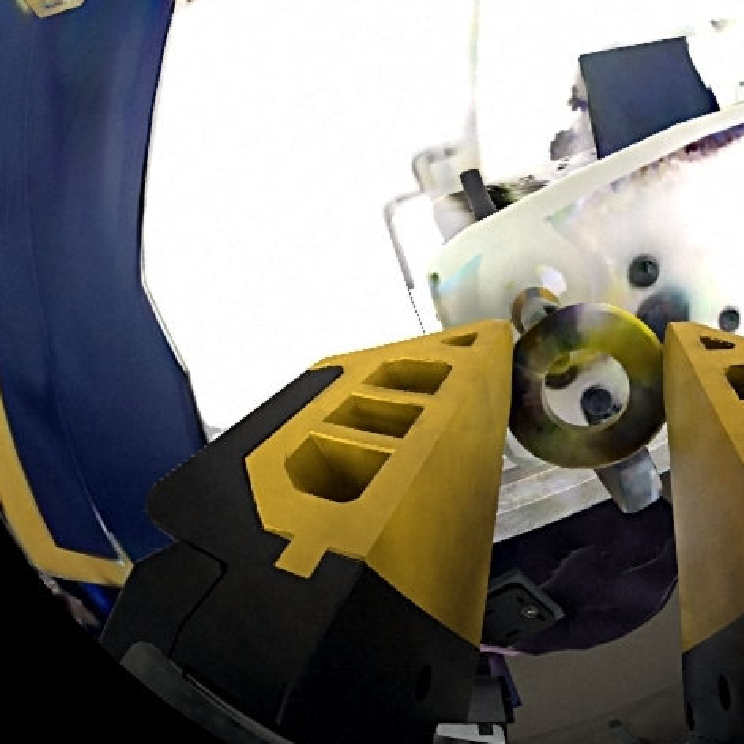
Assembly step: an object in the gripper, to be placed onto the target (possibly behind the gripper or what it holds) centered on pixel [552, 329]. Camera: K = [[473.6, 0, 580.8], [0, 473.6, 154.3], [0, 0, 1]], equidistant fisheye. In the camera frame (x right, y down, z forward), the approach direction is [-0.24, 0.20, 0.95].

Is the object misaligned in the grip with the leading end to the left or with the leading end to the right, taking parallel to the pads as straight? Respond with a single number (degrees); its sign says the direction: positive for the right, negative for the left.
0

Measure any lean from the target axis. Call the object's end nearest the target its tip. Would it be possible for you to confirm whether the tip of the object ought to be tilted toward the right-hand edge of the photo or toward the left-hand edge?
It ought to be tilted toward the left-hand edge.

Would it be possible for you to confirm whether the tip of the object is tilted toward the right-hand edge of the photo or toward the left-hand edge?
It is tilted toward the right-hand edge.

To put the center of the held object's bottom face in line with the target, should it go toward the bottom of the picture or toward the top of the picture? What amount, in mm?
10.1 mm up

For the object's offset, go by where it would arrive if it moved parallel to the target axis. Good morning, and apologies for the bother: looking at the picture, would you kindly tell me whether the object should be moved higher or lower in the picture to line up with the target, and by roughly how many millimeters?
Higher, by 10.1 mm

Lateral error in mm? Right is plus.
3.7 mm

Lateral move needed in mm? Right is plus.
-3.7 mm

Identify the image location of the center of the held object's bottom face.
[584, 385]

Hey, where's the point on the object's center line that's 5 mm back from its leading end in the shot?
[584, 391]

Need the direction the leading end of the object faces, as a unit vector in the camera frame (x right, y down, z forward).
[0.03, 0.26, 0.97]

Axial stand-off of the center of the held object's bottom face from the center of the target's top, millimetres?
Unclear from nearly end-on: roughly 13 to 26 mm. A look from the side would help.

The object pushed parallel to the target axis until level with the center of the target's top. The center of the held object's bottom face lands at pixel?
[567, 368]
